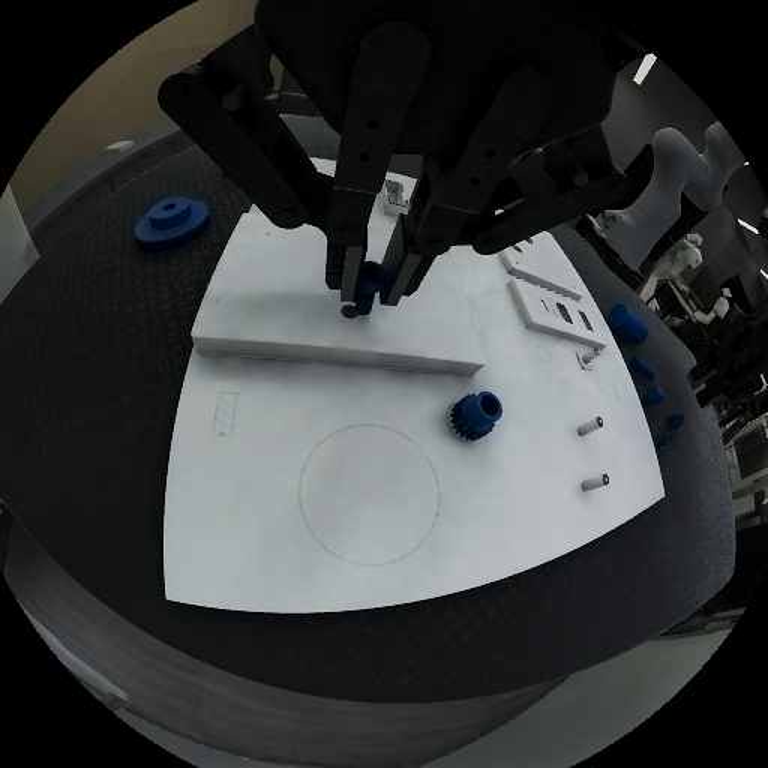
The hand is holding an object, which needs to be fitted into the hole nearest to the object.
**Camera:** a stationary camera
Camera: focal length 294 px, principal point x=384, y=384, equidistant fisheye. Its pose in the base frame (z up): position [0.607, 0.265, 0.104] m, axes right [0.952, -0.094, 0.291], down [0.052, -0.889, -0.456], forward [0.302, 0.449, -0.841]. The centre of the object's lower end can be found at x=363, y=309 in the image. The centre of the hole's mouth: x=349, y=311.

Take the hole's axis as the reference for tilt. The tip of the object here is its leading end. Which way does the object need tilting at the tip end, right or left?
Left
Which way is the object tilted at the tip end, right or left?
Right
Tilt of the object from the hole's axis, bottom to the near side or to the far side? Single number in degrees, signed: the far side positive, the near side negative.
9
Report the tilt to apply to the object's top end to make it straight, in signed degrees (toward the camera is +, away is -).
-9°
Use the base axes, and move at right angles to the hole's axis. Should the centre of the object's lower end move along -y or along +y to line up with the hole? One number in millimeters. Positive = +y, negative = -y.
-1
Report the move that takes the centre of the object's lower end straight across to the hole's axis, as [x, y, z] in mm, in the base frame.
[-6.5, -1.2, 0.0]
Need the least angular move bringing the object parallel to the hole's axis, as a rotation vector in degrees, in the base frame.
[-7, 7, 0]
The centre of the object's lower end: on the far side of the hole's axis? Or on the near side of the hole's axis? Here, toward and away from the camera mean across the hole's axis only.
Far side
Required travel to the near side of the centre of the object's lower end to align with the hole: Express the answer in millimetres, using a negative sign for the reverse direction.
3
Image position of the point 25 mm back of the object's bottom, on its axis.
x=370, y=276
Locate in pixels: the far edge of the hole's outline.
x=352, y=305
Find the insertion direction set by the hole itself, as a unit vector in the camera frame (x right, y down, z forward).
[-0.29, 0.46, 0.84]
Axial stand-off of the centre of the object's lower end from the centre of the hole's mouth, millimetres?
1 mm
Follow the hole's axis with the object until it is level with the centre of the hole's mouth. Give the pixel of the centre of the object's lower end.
x=362, y=311
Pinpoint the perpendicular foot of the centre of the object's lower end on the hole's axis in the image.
x=350, y=309
